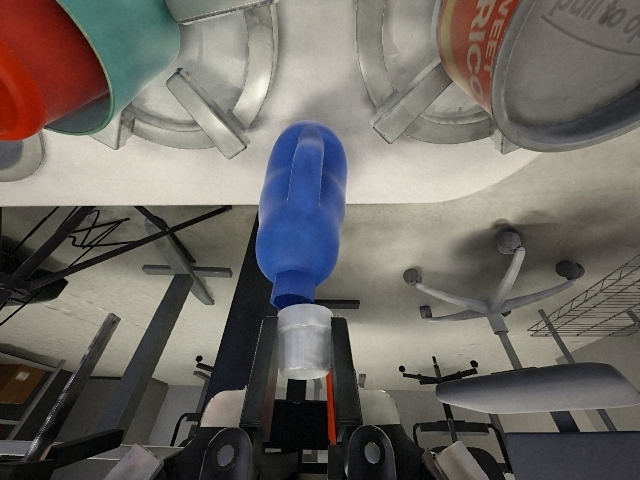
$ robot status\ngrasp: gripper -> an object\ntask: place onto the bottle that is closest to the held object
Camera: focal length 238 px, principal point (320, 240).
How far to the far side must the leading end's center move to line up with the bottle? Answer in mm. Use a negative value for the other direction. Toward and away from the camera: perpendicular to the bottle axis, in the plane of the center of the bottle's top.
-4.3
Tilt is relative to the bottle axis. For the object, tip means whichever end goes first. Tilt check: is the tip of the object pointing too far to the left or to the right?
left
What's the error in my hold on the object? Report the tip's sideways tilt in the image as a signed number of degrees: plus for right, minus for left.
-3°
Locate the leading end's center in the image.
(305, 315)
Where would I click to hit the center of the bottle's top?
(292, 303)
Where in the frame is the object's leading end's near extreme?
(307, 302)
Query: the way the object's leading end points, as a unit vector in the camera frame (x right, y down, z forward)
[-0.02, -0.75, 0.66]
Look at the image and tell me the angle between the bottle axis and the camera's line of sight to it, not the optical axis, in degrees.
64°
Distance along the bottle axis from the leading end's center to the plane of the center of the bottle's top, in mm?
3.4 mm
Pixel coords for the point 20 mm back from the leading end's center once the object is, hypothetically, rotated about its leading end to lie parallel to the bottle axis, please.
(301, 364)
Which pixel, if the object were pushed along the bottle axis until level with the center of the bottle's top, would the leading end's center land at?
(305, 308)
